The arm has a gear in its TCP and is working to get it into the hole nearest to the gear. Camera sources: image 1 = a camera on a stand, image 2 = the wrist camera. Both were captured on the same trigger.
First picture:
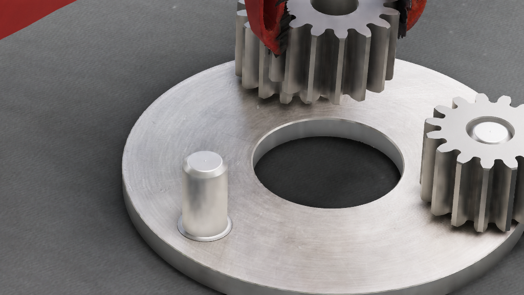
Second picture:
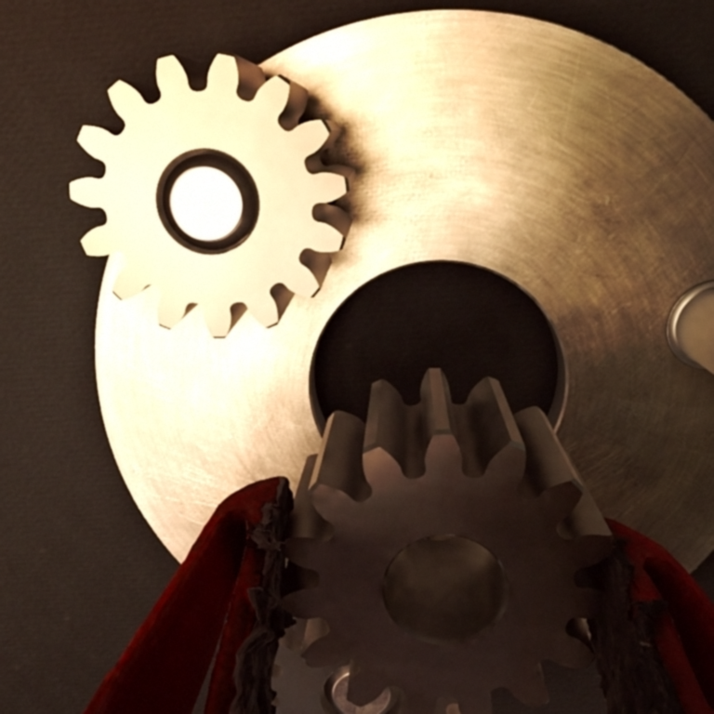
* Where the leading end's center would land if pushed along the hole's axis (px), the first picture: (325, 150)
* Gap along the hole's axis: 33.5 mm
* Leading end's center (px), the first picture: (329, 67)
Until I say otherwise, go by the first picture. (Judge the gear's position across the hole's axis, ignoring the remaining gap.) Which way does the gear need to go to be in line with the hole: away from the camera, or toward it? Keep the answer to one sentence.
It needs to go toward the camera.
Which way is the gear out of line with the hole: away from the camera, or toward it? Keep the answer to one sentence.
It is out of line away from the camera.
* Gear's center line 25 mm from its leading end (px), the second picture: (445, 589)
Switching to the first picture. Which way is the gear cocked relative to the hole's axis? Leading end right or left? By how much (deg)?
Left, 2 deg
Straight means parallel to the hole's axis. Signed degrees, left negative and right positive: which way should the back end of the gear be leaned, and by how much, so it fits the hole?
-2°
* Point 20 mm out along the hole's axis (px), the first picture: (330, 112)
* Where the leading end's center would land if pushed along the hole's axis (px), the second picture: (425, 416)
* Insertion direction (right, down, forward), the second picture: [0.04, -0.30, 0.95]
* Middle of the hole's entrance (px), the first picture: (328, 161)
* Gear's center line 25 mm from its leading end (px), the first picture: (334, 3)
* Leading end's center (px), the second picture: (436, 496)
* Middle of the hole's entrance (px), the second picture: (437, 388)
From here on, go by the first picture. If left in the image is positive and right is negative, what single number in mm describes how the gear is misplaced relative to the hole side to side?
+1.1 mm
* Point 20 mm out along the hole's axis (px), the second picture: (444, 427)
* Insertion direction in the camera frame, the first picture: [-0.02, 0.81, 0.59]
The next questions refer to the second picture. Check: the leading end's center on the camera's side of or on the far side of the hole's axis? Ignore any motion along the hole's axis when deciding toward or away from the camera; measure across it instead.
Far side
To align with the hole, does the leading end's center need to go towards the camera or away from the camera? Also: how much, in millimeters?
Towards, 5.5 mm
